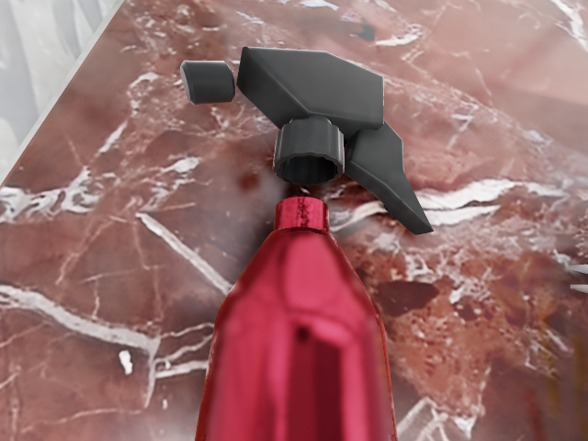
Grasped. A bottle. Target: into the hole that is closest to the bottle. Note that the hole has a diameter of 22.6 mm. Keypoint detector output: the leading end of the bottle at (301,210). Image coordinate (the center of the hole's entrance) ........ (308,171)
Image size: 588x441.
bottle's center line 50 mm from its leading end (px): (298,357)
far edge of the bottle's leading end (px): (301,221)
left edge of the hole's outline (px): (278,170)
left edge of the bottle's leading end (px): (275,209)
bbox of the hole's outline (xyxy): [279, 155, 338, 184]
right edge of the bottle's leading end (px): (328,210)
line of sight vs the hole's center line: 62°
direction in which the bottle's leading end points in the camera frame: [0.04, -0.91, 0.41]
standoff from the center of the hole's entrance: 14.0 mm
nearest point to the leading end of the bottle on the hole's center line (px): (306,205)
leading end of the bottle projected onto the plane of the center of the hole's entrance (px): (303,177)
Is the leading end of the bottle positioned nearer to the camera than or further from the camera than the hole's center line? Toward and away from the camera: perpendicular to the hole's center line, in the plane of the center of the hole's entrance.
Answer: further
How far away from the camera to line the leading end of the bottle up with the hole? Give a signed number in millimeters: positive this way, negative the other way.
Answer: -5.5
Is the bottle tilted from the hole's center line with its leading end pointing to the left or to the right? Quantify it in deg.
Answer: left, 1°
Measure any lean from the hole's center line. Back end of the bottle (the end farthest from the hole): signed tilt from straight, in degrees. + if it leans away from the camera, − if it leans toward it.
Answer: -9°
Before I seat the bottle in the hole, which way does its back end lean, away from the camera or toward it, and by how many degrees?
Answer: Toward the camera, by 9 degrees.
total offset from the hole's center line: 5.8 mm
